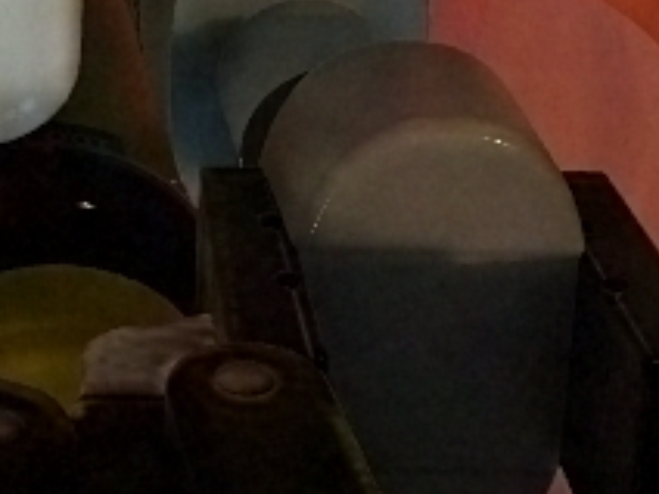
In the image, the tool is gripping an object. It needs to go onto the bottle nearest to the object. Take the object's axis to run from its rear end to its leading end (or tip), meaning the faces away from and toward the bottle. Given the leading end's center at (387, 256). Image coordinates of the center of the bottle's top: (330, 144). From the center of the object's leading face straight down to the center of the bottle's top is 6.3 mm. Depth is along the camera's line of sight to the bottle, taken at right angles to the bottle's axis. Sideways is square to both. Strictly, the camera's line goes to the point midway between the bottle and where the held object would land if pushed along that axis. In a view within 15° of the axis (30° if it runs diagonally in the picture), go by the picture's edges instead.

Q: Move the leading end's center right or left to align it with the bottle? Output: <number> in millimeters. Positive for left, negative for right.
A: 0.8

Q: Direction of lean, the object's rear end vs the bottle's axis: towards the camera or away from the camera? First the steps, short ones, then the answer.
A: Leading end at (387, 256)
20 mm back along its center line: (428, 360)
If it were straight, that would be at (445, 392)
The difference has a component of 33.7 px towards the camera
At about 8.58 px/mm, that's 33.7 / 8.58 = 3.9 mm
Its rear end leans asin(3.9 / 20) = 11° that way, so its leading end points away from the camera
So: towards

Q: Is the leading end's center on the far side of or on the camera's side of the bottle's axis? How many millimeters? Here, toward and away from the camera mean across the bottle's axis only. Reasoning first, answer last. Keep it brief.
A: Leading end at (387, 256), bottle at (330, 144)
Gap along the axis ≈ 6.3 mm
Pushed straight on, it lands at (371, 219)
Its miss has a component of 84.9 px away from the camera
Scale that way ≈ 8.06 px/mm
Offset = 84.9 / 8.06 = 10.5 mm
So: far side, 10.5 mm

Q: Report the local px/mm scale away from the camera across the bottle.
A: 8.3

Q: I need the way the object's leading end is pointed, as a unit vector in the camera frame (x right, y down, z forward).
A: [0.01, -0.29, 0.96]

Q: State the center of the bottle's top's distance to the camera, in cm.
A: 17.5 cm

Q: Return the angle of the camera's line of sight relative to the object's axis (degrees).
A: 28 degrees
